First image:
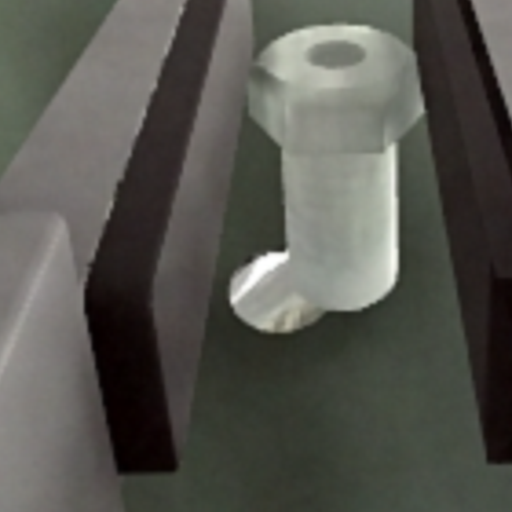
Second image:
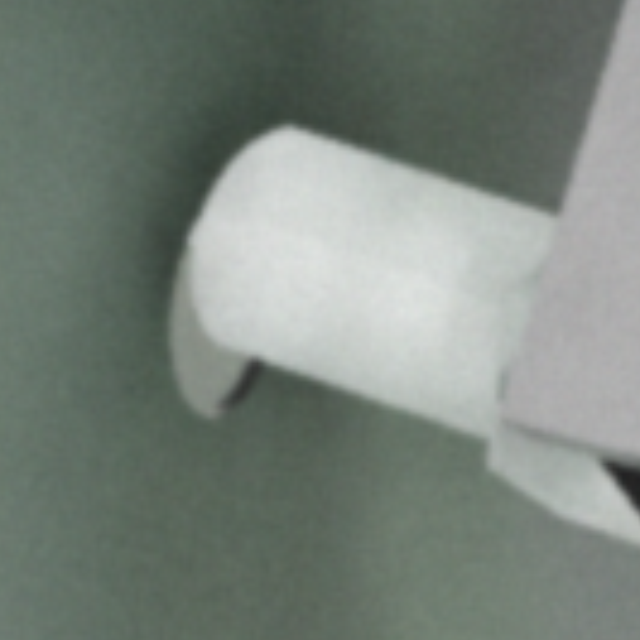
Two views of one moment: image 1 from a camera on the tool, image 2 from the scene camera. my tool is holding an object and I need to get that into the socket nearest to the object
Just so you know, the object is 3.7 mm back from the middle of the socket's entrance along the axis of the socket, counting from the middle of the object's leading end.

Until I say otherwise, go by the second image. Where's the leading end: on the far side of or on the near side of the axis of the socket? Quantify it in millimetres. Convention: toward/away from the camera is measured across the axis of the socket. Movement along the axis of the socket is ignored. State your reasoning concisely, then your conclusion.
The second image: leading end at (248, 233), socket at (226, 300)
The first image: leading end at (343, 276), socket at (282, 286)
Let g be the gap along the axis, d the offset away from the second image's camera, and s the offset downward in the second image
s ≈ -3.3 mm
In the second image it looks 0.5 mm out along the axis: 0.88 g + 0.47 d = 0.5
In the first image it looks 6.2 mm across the axis (right is positive): -1.0 d - 0.08 s = 6.2
Solving: g = 3.7 mm, d = -5.9 mm
=> 5.9 mm to the near side
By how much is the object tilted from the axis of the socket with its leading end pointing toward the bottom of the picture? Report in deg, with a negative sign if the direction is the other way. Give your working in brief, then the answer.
Leading end at (248, 233)
10 mm back along its center line: (423, 294)
If it were straight, that would be at (433, 263)
The difference has a component of 31.7 px toward the bottom of the picture
At about 21.16 px/mm, that's 31.7 / 21.16 = 1.5 mm
Its rear end leans asin(1.5 / 10) = 9° that way, so its leading end points toward the top of the picture
=> -9
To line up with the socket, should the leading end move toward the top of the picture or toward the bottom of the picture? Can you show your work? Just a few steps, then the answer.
Leading end at (248, 233), socket at (226, 300)
Gap along the axis ≈ 3.7 mm
Pushed straight in, it lands at (180, 222)
Its miss has a component of 69.3 px toward the top of the picture
Scale that way ≈ 20.87 px/mm
Offset = 69.3 / 20.87 = 3.3 mm
=> Down
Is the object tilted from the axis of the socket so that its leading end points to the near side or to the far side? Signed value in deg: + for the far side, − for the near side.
2
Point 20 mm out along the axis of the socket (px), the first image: (270, 139)
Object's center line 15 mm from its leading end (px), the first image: (338, 148)
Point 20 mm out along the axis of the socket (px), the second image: (594, 361)
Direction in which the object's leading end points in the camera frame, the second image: [-0.81, -0.30, 0.50]
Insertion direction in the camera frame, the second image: [-0.86, -0.15, 0.48]
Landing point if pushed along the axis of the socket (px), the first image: (343, 301)
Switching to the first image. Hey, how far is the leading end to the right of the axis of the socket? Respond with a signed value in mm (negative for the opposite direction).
6.3
